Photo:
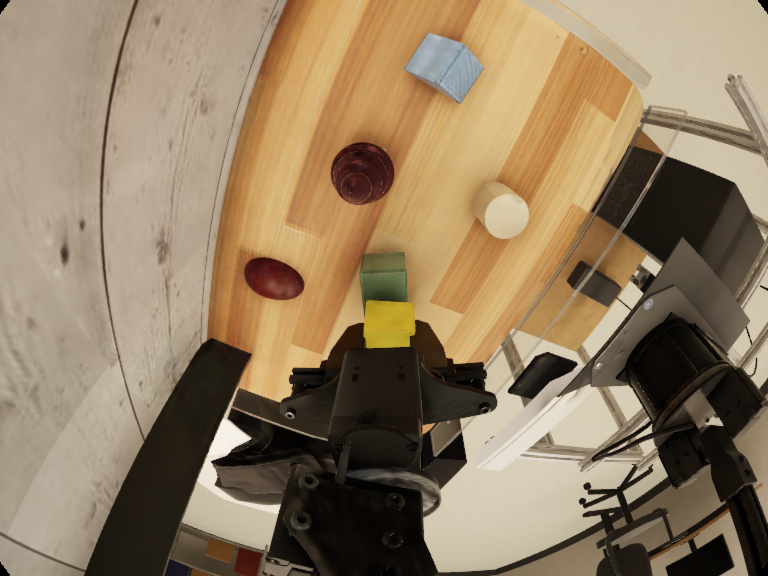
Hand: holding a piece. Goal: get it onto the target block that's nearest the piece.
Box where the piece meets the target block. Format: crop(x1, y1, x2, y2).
crop(330, 220, 460, 350)
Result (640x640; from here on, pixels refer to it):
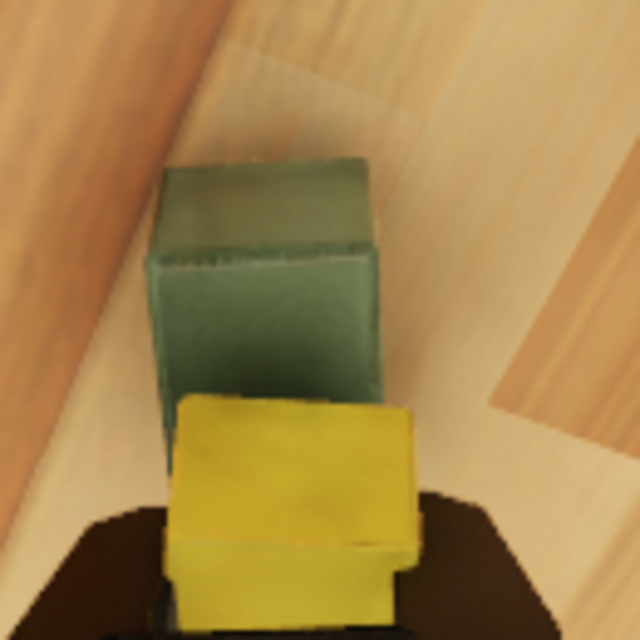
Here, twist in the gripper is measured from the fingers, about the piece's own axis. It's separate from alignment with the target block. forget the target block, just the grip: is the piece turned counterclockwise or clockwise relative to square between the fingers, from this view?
clockwise
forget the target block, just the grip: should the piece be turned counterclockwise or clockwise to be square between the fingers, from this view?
counterclockwise
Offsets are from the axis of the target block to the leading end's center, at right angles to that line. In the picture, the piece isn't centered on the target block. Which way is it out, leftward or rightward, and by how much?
Rightward, 2.2 mm
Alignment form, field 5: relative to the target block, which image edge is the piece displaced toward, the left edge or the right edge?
Right edge
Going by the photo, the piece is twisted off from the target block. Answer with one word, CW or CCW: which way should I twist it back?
CCW
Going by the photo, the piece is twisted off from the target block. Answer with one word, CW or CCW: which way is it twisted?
CW
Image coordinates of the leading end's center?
(290, 490)
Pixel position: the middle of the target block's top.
(275, 454)
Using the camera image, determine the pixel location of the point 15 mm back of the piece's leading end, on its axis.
(289, 564)
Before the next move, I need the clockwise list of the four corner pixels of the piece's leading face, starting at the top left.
(180, 390), (414, 404), (391, 581), (175, 569)
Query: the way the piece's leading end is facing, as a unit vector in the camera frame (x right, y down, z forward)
[0.02, -0.52, 0.85]
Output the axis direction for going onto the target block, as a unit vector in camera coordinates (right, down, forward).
[0.02, -0.51, 0.86]
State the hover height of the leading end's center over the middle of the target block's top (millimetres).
8.3
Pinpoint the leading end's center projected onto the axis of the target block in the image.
(274, 491)
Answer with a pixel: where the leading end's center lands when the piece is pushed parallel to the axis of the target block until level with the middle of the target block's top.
(291, 453)
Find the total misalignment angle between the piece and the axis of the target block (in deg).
0.7
